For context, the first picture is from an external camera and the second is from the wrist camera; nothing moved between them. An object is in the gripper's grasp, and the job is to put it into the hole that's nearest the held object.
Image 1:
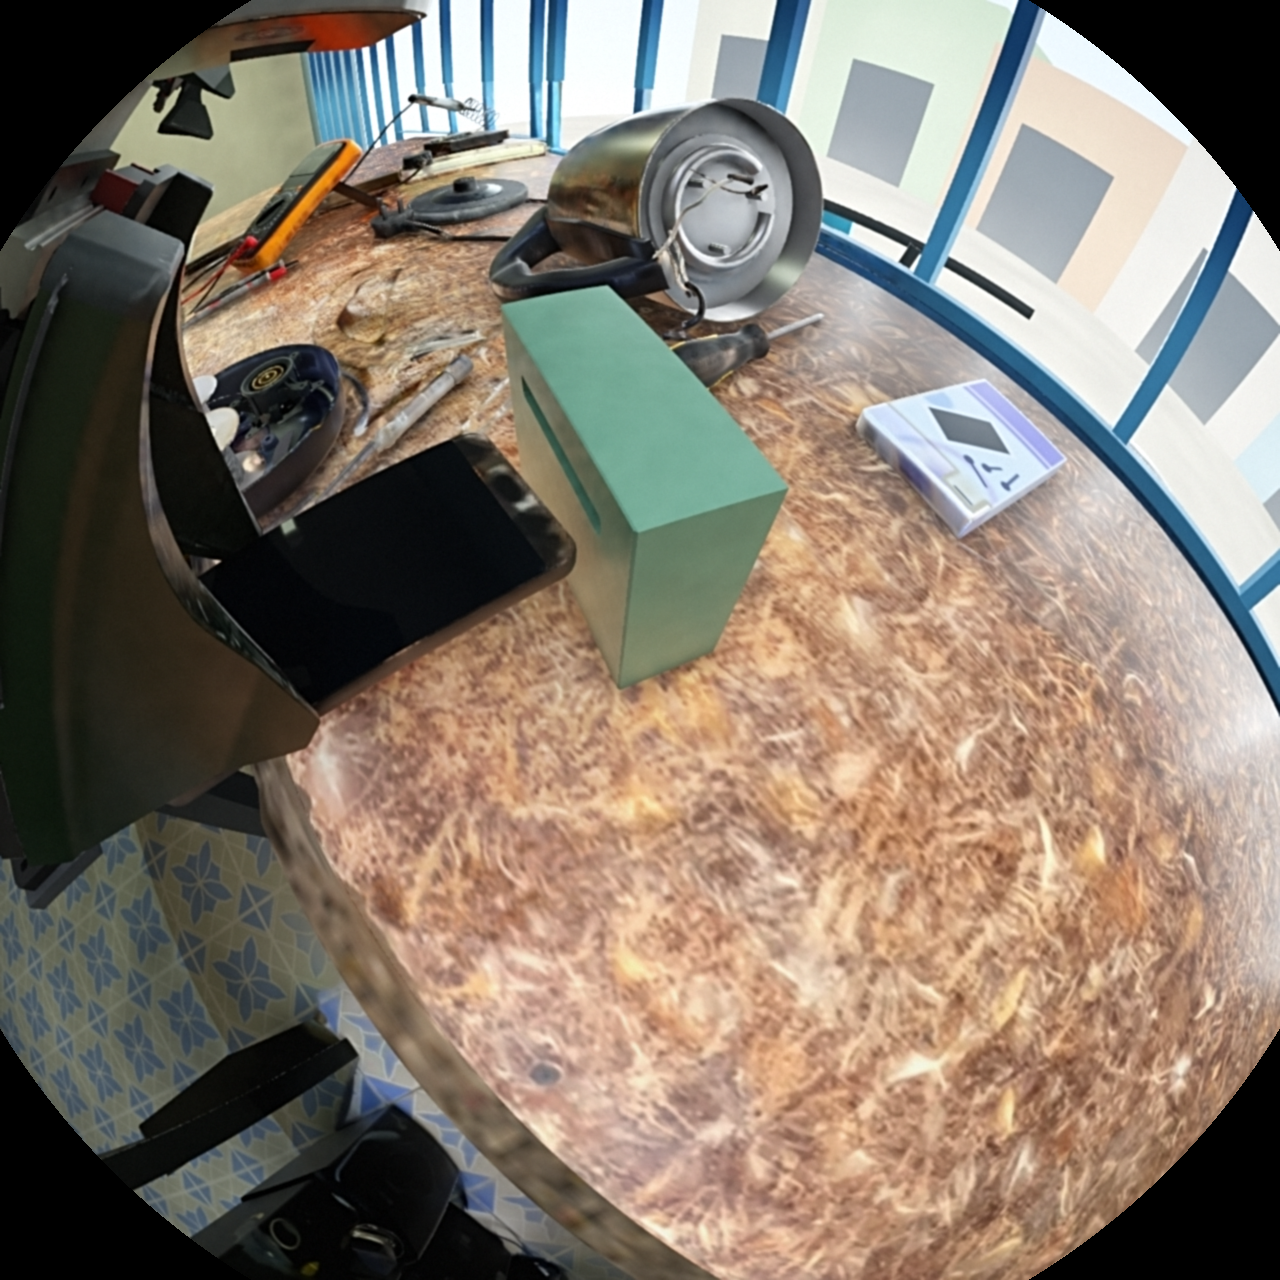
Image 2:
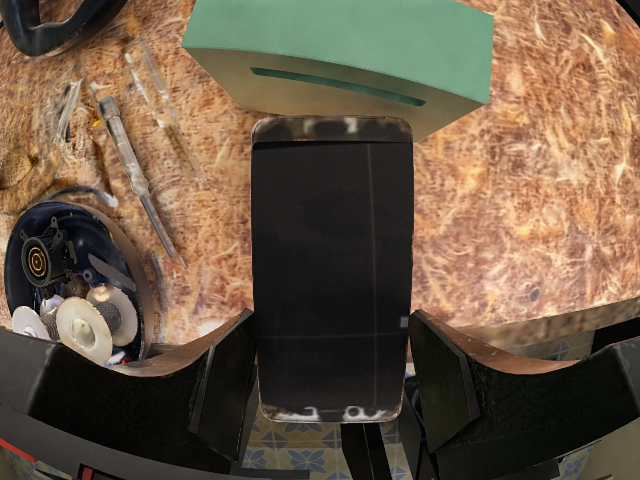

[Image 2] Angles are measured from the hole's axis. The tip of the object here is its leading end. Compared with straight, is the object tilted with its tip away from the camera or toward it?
It's tilted with its tip away from the camera.
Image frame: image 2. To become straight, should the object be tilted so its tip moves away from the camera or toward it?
It should be tilted so its tip moves toward the camera.
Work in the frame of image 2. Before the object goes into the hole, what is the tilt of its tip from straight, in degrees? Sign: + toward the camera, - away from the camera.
-3°
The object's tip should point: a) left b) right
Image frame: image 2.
b
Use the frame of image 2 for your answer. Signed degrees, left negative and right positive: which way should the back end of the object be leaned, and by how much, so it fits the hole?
-11°
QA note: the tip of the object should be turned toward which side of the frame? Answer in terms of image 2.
Right
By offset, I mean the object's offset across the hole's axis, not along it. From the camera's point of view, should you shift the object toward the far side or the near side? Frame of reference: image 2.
The near side
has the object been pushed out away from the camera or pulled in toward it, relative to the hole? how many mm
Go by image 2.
pushed out away from the camera, 15.0 mm
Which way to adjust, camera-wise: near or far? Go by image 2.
Near.
